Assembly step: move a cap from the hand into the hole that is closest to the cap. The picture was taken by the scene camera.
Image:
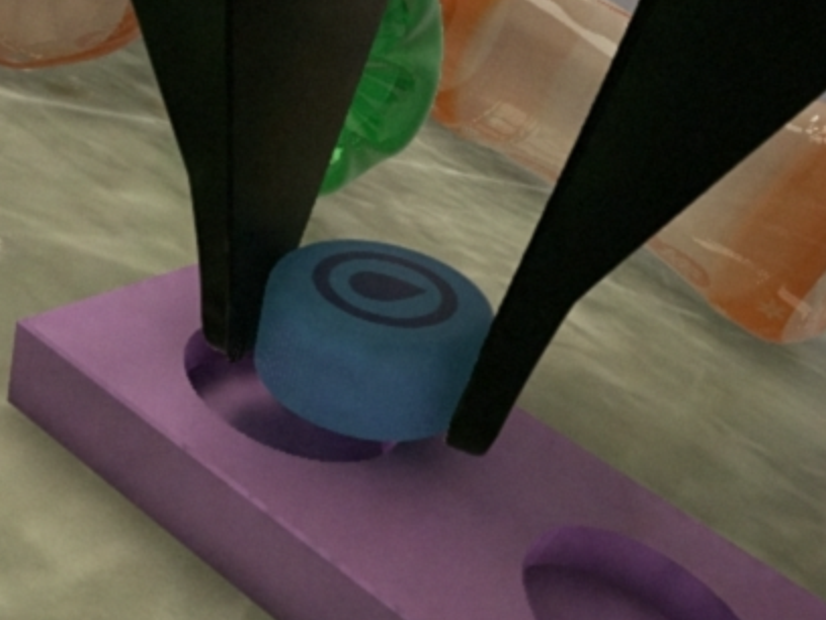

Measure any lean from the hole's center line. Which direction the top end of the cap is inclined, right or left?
It is inclined to the left.
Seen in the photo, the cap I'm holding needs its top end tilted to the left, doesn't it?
No
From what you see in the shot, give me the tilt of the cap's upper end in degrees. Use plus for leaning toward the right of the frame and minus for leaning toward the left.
-9°
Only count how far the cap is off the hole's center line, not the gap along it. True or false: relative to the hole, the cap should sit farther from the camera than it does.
False
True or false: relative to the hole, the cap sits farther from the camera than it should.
True
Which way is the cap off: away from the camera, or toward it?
away
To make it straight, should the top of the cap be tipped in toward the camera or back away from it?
It should be tipped 4 degrees back away from the camera.
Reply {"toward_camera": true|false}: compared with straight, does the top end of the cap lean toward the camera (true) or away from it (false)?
{"toward_camera": true}
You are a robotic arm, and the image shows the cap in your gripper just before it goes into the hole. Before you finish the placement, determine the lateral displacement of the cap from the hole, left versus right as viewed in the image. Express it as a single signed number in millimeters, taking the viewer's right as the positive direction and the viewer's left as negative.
+8.3 mm
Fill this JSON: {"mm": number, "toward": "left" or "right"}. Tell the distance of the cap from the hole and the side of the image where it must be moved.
{"mm": 8.3, "toward": "left"}
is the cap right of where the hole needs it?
yes
